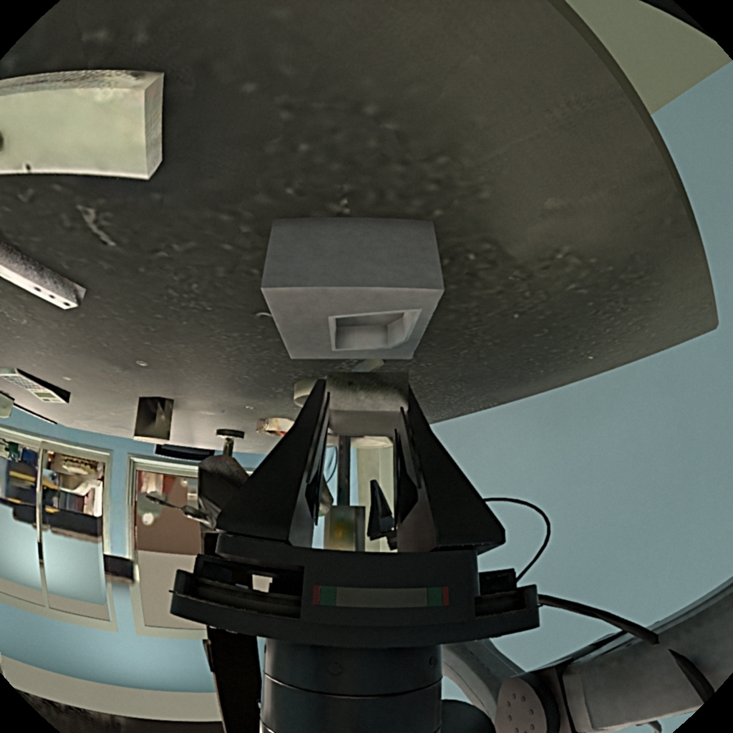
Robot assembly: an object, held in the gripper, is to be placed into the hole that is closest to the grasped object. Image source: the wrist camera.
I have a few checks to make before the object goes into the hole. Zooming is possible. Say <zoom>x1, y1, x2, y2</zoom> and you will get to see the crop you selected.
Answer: <zoom>280, 290, 490, 500</zoom>
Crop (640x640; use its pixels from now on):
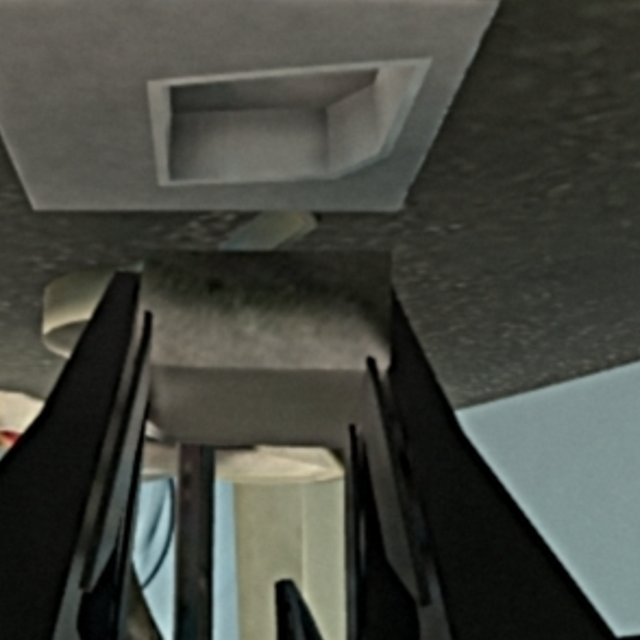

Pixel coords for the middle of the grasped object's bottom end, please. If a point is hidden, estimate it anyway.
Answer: (259, 287)

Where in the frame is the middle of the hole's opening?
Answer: (278, 129)

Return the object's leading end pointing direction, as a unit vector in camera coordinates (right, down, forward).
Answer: [0.06, -0.93, 0.36]

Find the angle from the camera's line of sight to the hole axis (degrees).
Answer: 65°

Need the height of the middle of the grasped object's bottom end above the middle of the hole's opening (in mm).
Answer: 25.9 mm

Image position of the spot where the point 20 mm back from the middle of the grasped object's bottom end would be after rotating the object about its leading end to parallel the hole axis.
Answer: (261, 421)

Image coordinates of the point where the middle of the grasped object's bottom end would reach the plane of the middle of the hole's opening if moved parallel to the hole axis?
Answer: (257, 128)

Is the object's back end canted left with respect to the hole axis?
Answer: yes

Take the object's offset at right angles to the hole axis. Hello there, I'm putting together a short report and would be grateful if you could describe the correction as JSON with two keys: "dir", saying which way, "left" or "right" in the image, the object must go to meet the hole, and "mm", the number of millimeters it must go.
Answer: {"dir": "right", "mm": 3.4}

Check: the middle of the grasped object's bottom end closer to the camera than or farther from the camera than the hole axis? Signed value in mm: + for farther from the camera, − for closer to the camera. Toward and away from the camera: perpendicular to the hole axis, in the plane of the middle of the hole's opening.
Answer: -0.3

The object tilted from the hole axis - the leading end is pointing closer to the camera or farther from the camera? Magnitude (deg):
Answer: farther, 1°
